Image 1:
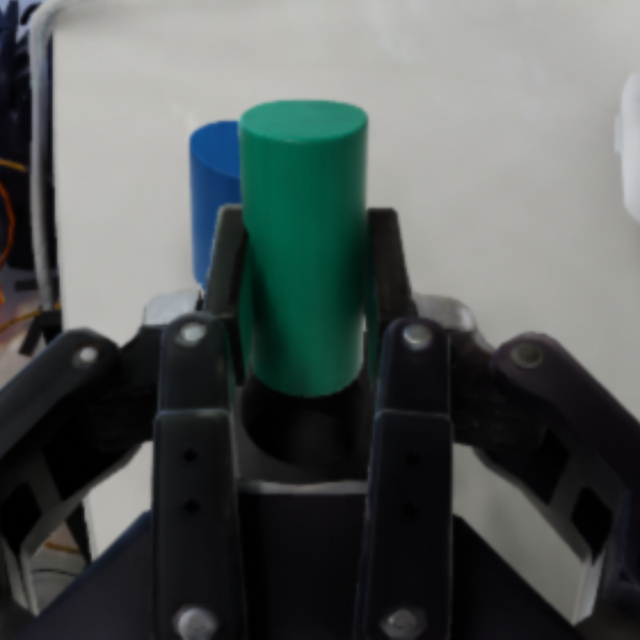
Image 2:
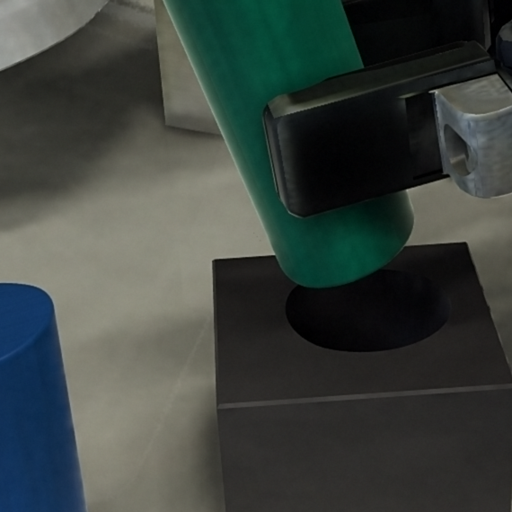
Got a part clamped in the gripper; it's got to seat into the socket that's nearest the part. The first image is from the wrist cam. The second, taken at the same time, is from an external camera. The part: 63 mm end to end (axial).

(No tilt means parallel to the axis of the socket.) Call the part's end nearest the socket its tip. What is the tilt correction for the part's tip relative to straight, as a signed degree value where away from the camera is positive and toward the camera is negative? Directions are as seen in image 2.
-11°

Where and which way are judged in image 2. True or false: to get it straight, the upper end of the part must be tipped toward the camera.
False

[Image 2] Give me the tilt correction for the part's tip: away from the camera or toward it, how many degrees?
Toward the camera, 11°

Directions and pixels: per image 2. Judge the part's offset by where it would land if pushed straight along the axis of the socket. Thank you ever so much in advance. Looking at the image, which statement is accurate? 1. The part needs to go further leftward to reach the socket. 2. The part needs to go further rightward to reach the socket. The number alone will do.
2

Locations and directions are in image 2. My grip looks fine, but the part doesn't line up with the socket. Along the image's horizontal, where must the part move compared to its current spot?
To the right of it.

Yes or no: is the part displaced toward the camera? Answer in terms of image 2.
Yes

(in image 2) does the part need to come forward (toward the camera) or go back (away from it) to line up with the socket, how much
back, 1.5 mm

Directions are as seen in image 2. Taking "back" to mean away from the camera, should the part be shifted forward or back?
back

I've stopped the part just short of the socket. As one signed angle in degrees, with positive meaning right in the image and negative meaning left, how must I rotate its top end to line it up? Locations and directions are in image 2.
16°

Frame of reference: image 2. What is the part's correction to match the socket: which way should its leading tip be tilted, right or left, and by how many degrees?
Left, 16 degrees
